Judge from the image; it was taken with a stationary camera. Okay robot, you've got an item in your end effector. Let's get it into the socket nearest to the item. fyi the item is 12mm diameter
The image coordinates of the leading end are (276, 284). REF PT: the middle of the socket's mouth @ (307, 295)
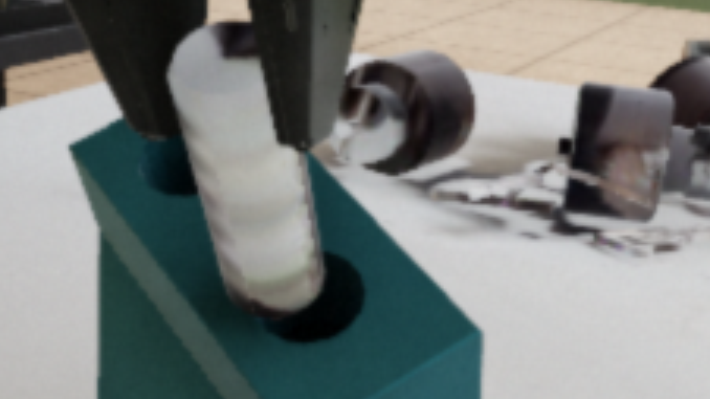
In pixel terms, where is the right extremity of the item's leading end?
(325, 274)
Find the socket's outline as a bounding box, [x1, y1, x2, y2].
[249, 249, 365, 343]
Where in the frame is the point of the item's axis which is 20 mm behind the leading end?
(252, 175)
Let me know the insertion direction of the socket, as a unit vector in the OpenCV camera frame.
[0.12, 0.60, 0.79]
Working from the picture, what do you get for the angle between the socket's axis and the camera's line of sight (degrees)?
37
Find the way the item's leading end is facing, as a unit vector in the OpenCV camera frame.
[0.14, 0.59, 0.80]
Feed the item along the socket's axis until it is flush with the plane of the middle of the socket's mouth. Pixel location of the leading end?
(277, 289)
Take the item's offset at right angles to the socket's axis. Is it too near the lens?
No
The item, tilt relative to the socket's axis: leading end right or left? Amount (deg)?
1° right
